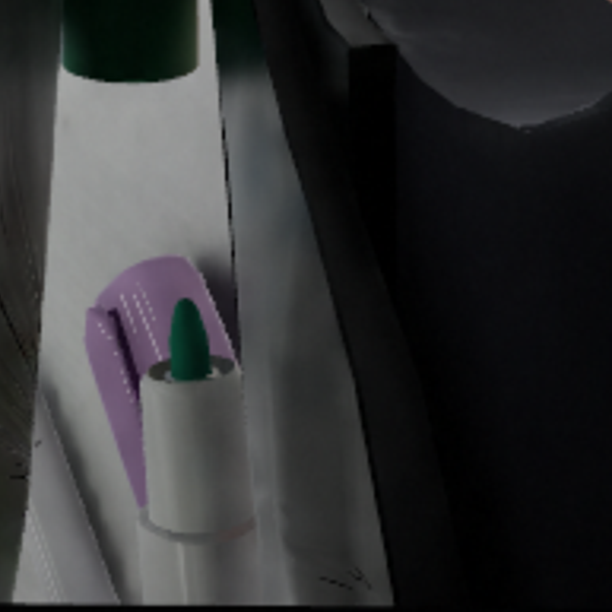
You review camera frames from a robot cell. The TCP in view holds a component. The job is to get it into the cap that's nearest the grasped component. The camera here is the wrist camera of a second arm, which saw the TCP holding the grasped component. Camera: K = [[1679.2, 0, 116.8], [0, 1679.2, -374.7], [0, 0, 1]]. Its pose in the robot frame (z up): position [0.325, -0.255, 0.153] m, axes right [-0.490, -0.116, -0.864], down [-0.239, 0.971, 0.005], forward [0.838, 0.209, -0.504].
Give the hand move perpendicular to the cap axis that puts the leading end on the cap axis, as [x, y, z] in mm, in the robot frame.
[-1.8, -1.0, 6.9]

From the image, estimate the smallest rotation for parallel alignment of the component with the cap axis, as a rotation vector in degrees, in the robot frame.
[3, 1, -5]

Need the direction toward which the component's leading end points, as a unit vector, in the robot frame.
[0.39, -0.92, 0.00]

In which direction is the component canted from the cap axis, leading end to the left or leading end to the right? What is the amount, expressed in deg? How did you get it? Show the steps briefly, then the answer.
Leading end at [184, 297]
20 mm back along its center line: [205, 534]
If it were straight, that would be at [185, 530]
The difference has a component of 20.6 px to the right
At about 11.33 px/mm, that's 20.6 / 11.33 = 1.8 mm
Its tail end leans asin(1.8 / 20) = 5° that way, so its leading end points to the left
So: left, 5°

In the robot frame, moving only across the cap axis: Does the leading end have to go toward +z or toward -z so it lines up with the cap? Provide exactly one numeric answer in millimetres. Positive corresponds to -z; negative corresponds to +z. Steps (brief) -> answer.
Move to the right ≈ -4.8 mm, along [-0.51, -0.12, -0.85]
Move away from the viewer ≈ -5.3 mm, along [0.80, 0.29, -0.52]
z: -4.8 × -0.85 + -5.3 × -0.52 = 6.8 mm
So: -6.8

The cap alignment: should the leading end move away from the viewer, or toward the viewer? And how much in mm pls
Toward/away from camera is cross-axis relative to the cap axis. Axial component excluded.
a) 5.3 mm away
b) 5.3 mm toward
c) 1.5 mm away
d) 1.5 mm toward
b

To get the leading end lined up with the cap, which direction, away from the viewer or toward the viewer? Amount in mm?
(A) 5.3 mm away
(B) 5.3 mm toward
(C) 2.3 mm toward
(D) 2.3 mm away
B
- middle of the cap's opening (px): [130, 71]
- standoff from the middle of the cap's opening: 20.8 mm
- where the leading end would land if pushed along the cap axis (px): [184, 61]
